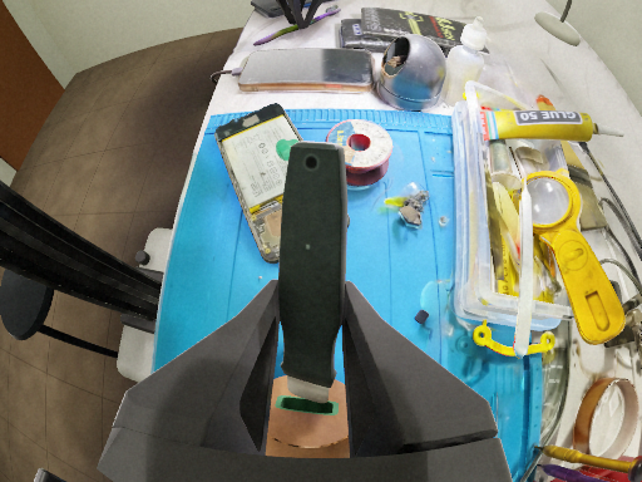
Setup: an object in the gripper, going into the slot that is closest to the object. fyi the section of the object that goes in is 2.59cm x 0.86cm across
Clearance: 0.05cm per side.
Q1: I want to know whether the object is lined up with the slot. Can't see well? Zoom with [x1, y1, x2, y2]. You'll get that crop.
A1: [150, 180, 410, 440]
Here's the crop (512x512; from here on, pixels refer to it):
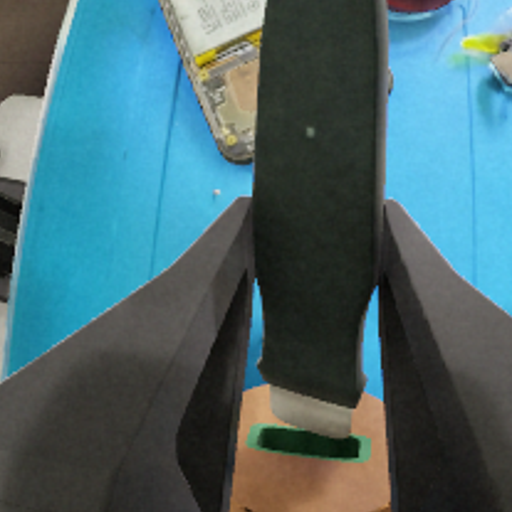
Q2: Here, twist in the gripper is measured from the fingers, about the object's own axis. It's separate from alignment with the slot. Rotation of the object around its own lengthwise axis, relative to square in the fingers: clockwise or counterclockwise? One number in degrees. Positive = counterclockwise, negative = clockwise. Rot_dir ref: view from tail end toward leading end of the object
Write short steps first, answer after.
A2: Across its leading end, its midline runs from (276, 419) to (343, 441)
Square in the fingers, that would run from (273, 428) to (345, 431)
So it's rolled about 20° clockwise
So: -20
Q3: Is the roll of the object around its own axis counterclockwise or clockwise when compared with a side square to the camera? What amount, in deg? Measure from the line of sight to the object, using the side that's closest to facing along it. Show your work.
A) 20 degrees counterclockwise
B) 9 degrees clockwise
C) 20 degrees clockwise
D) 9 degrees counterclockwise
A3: Across its leading end, its midline runs from (276, 419) to (343, 441)
Square to the camera, that would run from (273, 428) to (345, 431)
So it's rolled about 20° clockwise
So: C
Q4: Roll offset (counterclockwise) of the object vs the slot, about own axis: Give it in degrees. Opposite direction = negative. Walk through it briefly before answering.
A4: Across its leading end, its midline runs from (276, 419) to (343, 441)
Matched to the slot, that would run from (273, 425) to (345, 435)
So it's rolled about 13° clockwise
So: -13
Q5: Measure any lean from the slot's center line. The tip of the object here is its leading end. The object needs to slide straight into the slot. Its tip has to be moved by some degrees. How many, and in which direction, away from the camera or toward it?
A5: 11 degrees, toward the camera.
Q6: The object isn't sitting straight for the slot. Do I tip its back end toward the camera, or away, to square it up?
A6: Away
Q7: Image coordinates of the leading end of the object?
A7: (309, 430)
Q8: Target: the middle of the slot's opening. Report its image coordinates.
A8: (308, 443)
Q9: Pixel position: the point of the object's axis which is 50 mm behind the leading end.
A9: (315, 284)
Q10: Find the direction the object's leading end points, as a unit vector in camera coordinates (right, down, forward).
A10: [-0.05, 0.92, 0.38]
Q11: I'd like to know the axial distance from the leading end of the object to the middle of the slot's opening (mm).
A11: 5.1 mm
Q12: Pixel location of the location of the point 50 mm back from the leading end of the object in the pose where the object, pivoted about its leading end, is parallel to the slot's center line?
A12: (318, 261)
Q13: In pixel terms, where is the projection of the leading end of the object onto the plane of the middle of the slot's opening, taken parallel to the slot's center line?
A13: (308, 444)
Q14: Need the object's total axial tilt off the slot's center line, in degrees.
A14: 11 degrees
